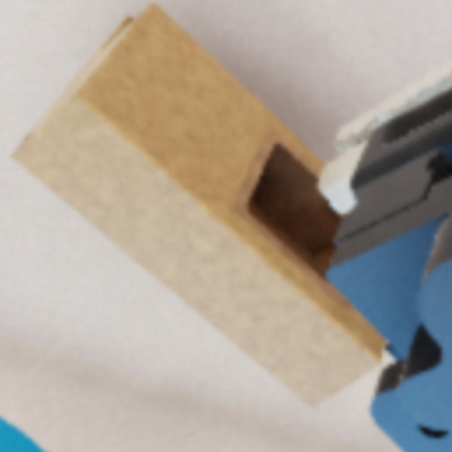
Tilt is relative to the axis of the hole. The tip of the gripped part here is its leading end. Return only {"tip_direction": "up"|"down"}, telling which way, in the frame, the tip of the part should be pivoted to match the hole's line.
{"tip_direction": "down"}
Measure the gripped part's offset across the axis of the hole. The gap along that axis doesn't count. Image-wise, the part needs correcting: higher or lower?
Higher
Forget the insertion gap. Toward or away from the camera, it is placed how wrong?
Too far away from the camera
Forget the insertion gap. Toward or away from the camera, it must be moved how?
Toward the camera
